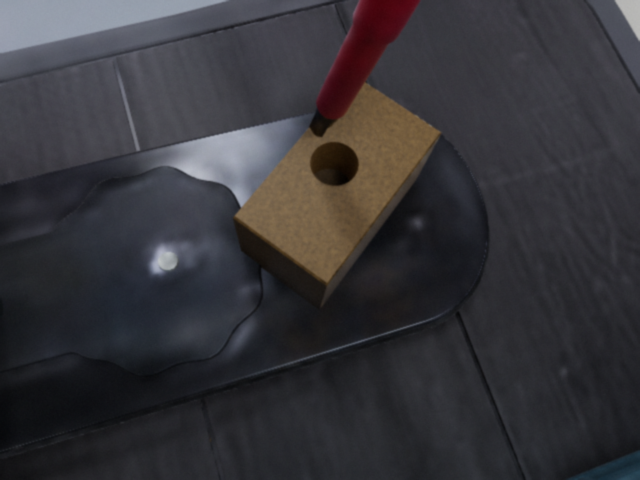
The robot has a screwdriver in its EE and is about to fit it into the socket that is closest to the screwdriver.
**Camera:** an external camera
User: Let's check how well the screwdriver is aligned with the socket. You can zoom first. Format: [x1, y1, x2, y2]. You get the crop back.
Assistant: [230, 90, 380, 240]
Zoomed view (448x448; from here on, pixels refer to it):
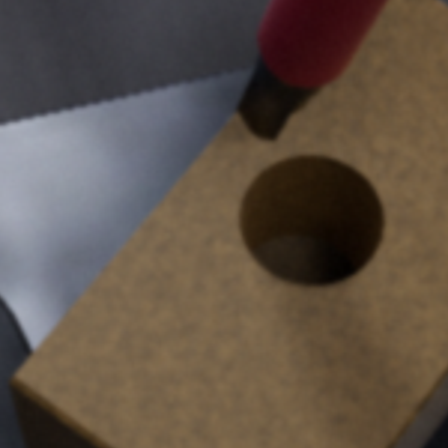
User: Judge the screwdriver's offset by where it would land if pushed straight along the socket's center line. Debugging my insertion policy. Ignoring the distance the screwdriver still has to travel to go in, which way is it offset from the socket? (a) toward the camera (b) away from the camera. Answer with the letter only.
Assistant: b
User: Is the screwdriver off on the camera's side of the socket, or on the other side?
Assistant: the other side
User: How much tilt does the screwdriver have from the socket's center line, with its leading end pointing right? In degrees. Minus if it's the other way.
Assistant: -11
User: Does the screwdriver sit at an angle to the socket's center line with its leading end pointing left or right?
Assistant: left
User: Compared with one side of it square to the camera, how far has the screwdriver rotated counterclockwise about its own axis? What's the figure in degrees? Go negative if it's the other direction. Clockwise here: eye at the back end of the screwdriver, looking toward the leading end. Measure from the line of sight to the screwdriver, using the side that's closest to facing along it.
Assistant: -11
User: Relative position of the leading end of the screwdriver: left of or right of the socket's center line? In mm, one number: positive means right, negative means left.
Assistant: -6
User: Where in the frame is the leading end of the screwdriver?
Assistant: (258, 131)
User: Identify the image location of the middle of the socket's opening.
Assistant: (312, 219)
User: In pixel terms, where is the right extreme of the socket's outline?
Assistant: (384, 230)
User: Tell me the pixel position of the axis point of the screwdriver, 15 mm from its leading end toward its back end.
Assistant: (304, 47)
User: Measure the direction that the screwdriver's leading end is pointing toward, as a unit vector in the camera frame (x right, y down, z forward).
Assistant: [-0.24, 0.26, 0.94]
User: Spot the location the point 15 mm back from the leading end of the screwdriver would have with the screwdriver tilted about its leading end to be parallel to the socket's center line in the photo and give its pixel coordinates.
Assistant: (268, 37)
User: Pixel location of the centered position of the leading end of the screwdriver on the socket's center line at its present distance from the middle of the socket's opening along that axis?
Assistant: (317, 194)
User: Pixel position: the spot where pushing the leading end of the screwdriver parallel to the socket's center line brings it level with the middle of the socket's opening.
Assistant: (255, 158)
